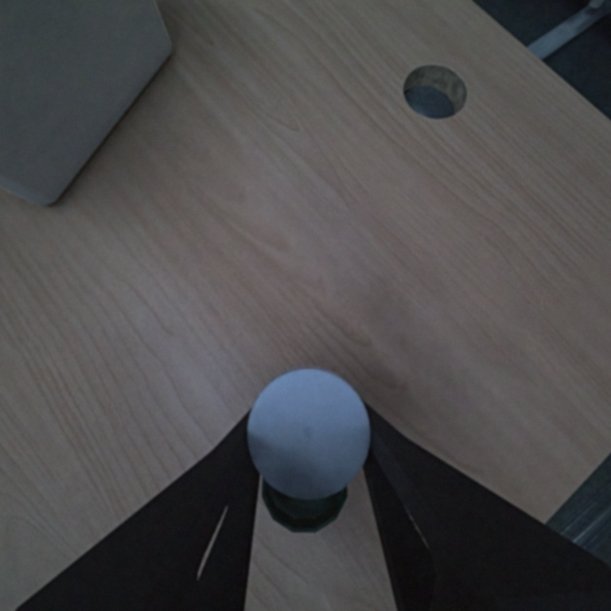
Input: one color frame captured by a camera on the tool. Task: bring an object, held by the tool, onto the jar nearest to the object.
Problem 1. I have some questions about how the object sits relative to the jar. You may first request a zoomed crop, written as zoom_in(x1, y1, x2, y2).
zoom_in(130, 230, 470, 570)
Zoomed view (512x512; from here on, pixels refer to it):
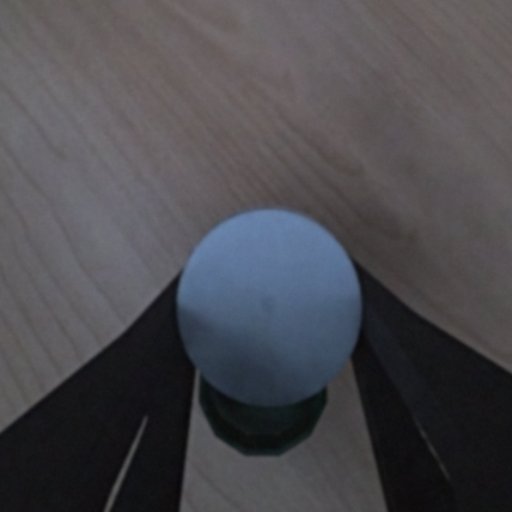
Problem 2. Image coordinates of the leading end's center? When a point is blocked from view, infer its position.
(268, 292)
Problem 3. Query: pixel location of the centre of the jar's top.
(262, 383)
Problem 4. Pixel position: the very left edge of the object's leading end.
(183, 294)
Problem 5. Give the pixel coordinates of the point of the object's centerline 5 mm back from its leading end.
(269, 298)
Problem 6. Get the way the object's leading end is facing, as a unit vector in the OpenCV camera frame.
[0.00, 0.16, 0.99]
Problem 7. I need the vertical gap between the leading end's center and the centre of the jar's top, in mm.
15
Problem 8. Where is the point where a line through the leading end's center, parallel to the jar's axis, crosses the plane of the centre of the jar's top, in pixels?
(267, 276)
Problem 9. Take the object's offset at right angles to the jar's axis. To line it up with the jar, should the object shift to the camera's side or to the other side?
the other side
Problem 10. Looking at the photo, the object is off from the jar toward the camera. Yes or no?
Yes
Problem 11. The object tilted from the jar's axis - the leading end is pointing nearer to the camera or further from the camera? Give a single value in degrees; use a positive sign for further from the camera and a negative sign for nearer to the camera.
0
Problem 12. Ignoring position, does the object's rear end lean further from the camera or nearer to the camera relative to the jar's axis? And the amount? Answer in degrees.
0°
